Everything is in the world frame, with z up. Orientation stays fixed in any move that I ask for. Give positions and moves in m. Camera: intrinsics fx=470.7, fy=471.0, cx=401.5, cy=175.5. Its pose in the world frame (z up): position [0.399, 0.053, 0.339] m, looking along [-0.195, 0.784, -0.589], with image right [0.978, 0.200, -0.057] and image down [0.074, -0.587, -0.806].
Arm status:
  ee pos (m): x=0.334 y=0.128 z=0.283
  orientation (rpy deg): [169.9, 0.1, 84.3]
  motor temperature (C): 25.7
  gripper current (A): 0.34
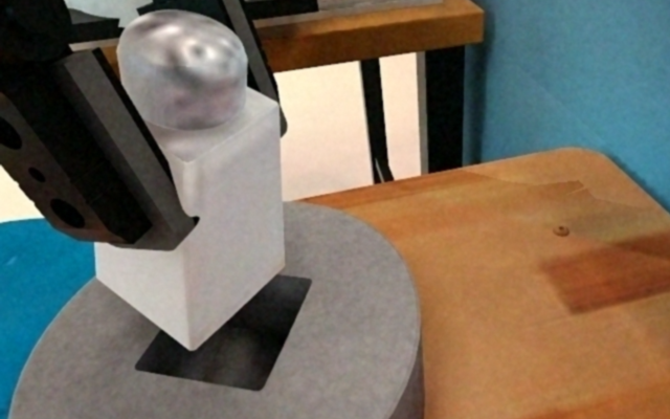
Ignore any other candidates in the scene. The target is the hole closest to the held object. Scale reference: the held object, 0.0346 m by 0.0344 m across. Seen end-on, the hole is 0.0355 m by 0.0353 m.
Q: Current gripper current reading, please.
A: 0.34 A
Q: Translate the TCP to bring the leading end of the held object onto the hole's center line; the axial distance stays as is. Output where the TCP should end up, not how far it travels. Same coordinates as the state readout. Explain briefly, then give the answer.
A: Now at x=0.334 y=0.128 z=0.283
Move by x=0.011 y=-0.007 z=0.000
x: 0.334 + 0.011 = 0.345
y: 0.128 - 0.007 = 0.121
z: 0.283 + 0.000 = 0.283
=> x=0.345 y=0.121 z=0.283
